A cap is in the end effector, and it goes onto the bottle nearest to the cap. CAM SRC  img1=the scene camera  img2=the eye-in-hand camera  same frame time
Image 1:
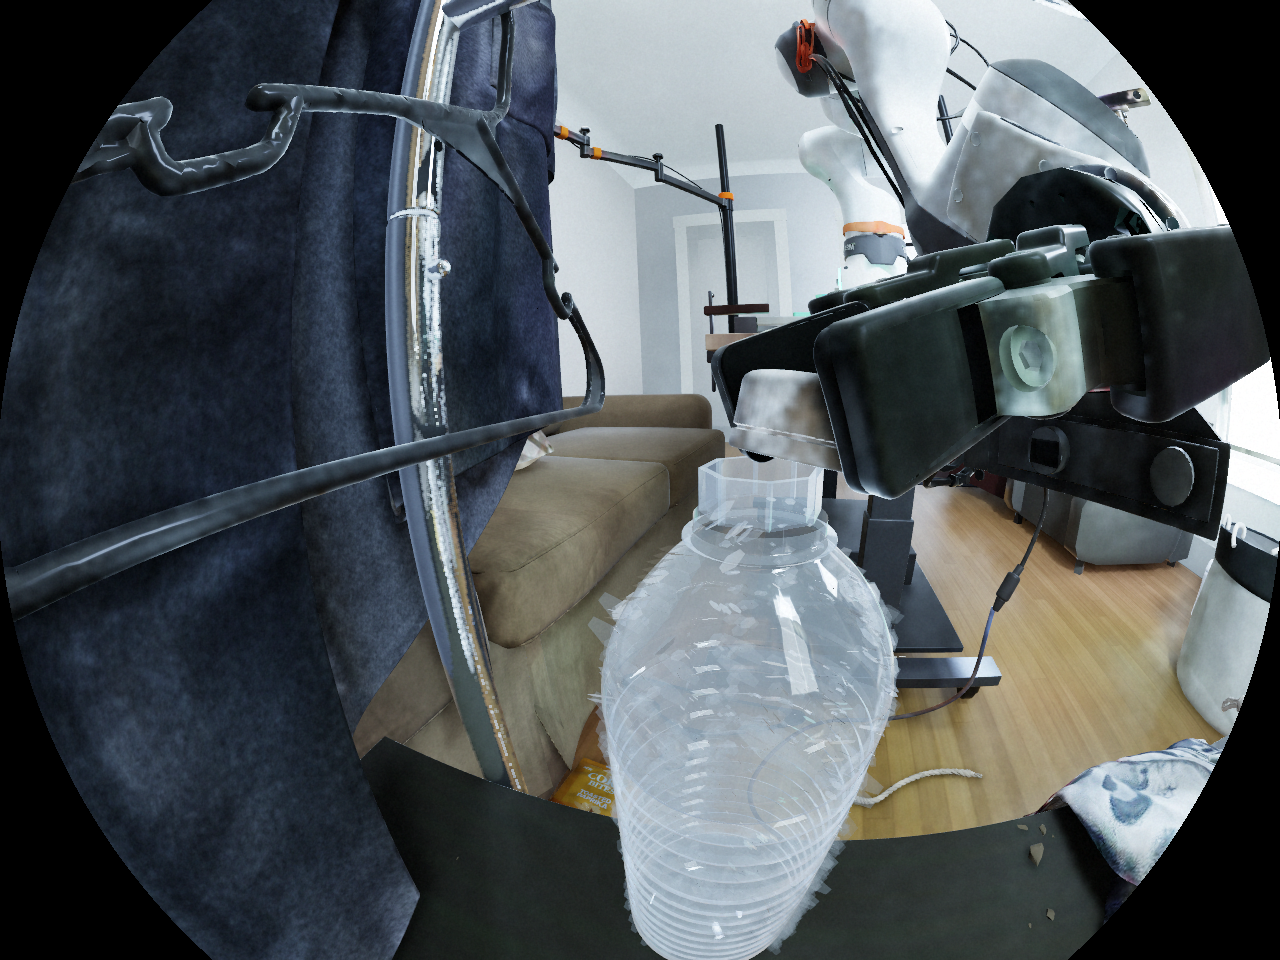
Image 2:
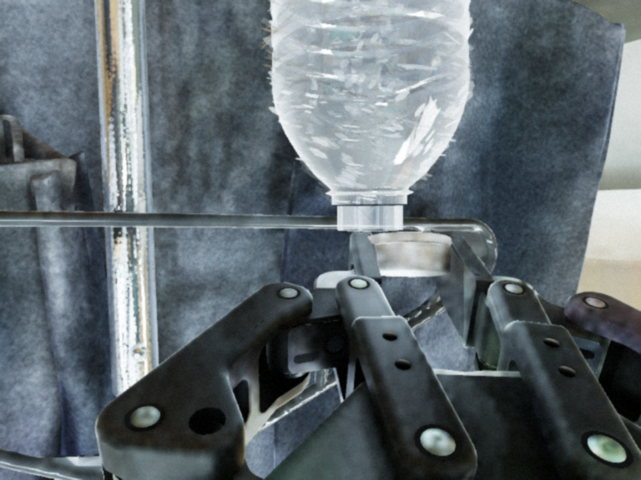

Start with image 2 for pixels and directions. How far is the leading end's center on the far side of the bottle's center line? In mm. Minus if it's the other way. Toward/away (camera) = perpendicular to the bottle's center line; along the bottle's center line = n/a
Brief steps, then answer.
Image 2: leading end at [407, 238], bottle at [369, 229]
Image 1: leading end at [815, 462], bottle at [762, 467]
Let g be the gap along the axis, d the offset away from image 2's camera, and s the offset to the right in image 2
s ≈ 13.0 mm
In image 2 it looks 3.2 mm out along the axis: 1.0 g - 0.05 d = 3.2
In image 1 it looks 8.6 mm across the axis (right is positive): -0.78 d + 0.62 s = 8.6
Solving: g = 3.2 mm, d = -0.7 mm
So: -0.7

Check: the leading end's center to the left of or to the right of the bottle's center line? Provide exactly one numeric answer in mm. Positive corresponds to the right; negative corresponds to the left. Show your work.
Leading end at [407, 238], bottle at [369, 229]
Gap along the axis ≈ 3.1 mm
Pushed straight on, it lands at [407, 229]
Its miss has a component of 38.4 px to the right
Scale that way ≈ 2.96 px/mm
Offset = 38.4 / 2.96 = 13.0 mm
So: 13.0

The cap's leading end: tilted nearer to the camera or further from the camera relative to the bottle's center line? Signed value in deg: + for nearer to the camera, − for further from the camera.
-13

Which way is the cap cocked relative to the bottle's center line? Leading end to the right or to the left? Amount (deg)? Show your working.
Leading end at [407, 238]
10 mm back along its center line: [407, 268]
If it were straight, that would be at [407, 267]
The difference has a component of 0.1 px to the left
At about 3.0 px/mm, that's 0.1 / 3.0 = 0.0 mm
Its tail end leans asin(0.0 / 10) = 0° that way
So: 0°
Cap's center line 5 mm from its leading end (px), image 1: [821, 431]
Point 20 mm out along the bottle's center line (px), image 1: [761, 355]
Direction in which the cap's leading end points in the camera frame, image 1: [-0.17, 0.97, 0.15]
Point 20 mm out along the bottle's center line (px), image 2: [369, 287]
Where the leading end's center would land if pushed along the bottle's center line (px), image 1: [814, 482]

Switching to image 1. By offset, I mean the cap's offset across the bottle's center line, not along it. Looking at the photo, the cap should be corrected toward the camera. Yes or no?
No

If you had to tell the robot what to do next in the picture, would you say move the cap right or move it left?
I'd say move it left.

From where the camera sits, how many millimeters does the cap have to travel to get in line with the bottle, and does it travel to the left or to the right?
9.1 mm, to the left
